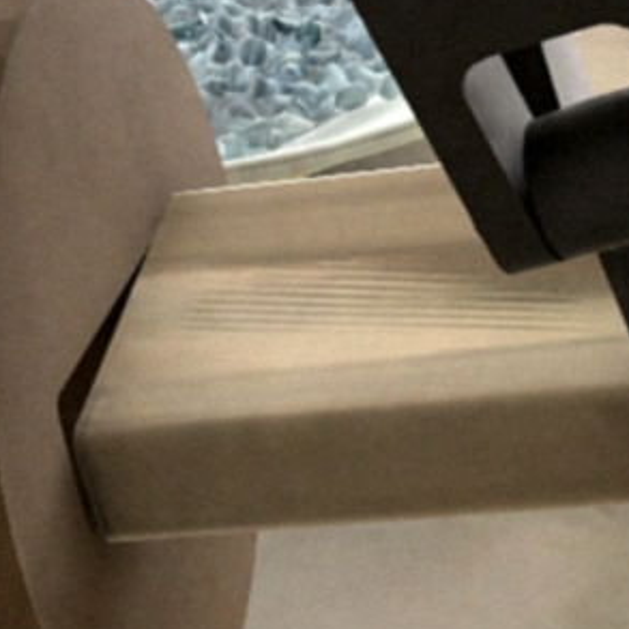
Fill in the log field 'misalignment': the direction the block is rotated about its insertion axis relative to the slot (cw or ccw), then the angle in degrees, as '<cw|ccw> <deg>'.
ccw 8
